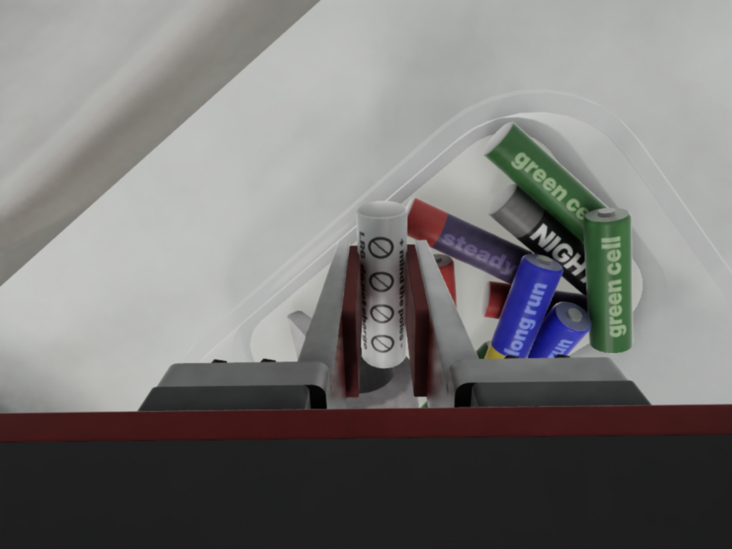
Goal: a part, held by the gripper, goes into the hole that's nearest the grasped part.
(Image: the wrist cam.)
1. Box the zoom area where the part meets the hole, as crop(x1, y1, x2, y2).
crop(280, 180, 520, 420)
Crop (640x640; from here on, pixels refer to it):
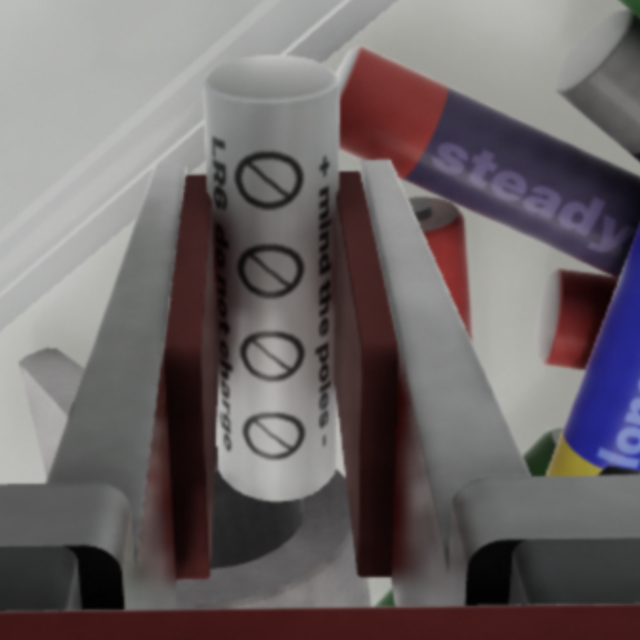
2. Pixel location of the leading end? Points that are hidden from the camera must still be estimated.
(277, 478)
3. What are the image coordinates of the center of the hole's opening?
(223, 516)
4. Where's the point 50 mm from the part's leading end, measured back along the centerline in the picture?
(270, 75)
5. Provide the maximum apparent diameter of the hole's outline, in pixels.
166 px
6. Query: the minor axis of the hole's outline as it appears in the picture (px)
96 px
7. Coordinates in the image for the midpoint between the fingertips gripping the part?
(274, 265)
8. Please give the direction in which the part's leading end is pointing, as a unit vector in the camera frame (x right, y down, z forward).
[0.03, 0.90, 0.44]
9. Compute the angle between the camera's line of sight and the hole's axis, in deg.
55°
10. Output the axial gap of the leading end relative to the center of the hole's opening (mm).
5 mm
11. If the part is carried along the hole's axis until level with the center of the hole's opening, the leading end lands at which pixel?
(282, 510)
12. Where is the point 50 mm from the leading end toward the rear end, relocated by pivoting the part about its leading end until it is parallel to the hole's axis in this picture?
(213, 75)
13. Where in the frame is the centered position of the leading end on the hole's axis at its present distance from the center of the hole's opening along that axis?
(217, 485)
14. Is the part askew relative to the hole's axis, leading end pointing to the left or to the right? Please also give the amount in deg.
Left, 7°
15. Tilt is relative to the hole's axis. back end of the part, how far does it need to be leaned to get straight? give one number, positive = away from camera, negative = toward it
+3°
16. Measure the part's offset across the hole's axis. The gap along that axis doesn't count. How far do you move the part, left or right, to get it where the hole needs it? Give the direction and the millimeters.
7 mm left
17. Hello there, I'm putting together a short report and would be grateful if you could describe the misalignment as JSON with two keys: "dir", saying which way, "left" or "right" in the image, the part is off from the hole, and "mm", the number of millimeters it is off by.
{"dir": "right", "mm": 7}
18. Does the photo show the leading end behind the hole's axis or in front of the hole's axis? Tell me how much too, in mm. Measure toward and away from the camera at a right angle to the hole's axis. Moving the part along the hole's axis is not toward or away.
In front, 1 mm
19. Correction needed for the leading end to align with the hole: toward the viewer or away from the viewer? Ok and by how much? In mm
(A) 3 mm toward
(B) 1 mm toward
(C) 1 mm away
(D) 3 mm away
C
